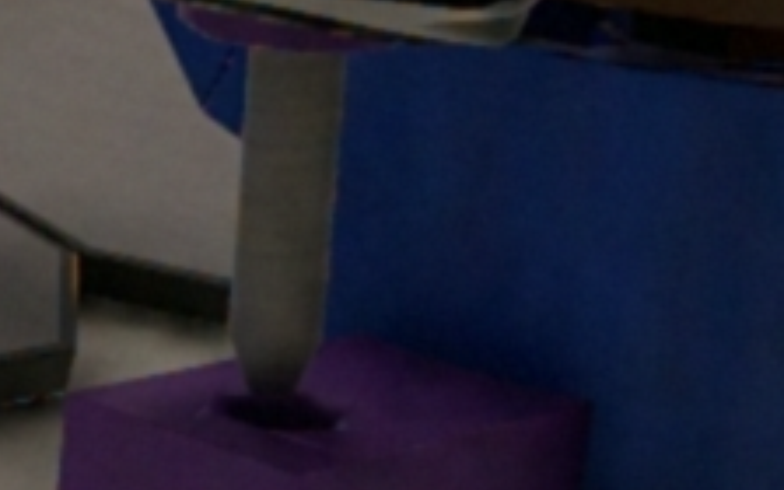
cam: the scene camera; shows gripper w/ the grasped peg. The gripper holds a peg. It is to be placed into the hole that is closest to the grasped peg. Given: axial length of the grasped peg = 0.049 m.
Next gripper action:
Swing the peg's rear end 2° to the right and 4° away from the viewer, pivoting on its bottom. Move the peg 0.6 mm to the right and 2.3 mm away from the viewer. Then slide it straight in.
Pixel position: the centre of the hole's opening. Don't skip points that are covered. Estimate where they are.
(278, 409)
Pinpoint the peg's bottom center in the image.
(270, 392)
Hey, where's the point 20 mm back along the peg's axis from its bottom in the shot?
(294, 90)
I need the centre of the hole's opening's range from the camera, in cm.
19.1 cm
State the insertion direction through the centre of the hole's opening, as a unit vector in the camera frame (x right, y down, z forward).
[-0.07, 0.95, 0.30]
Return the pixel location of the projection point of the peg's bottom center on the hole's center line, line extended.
(281, 384)
